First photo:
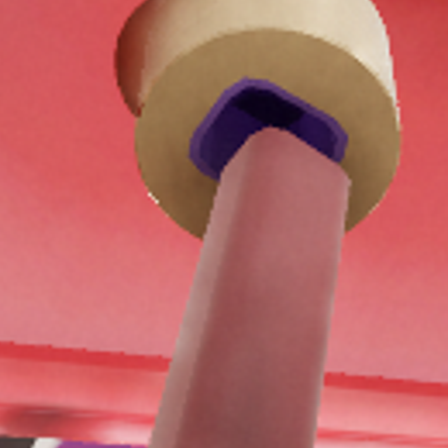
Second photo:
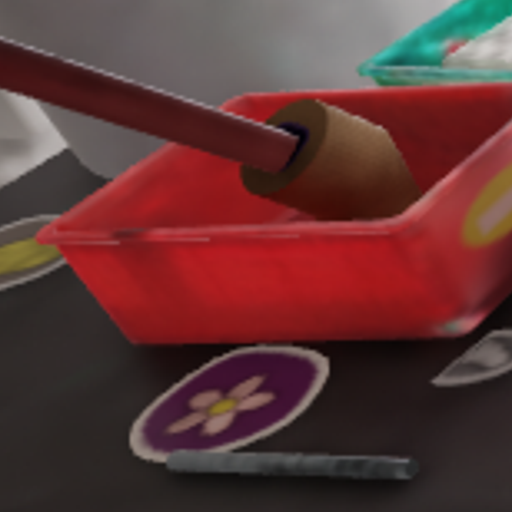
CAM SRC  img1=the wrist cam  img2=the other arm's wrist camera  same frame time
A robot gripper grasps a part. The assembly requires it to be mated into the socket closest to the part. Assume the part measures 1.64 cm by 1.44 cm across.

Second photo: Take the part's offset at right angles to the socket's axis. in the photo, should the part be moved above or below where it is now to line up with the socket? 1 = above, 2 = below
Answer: 1
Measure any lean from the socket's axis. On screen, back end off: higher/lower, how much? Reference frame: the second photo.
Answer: Lower, 3°
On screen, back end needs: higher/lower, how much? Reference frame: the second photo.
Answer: Higher, 3°
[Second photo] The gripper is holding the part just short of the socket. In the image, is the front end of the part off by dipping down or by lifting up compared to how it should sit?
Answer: up
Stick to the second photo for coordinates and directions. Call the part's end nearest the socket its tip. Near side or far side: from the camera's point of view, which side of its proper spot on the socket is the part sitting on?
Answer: Near side
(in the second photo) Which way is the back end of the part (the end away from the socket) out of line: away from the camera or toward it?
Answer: Away from the camera
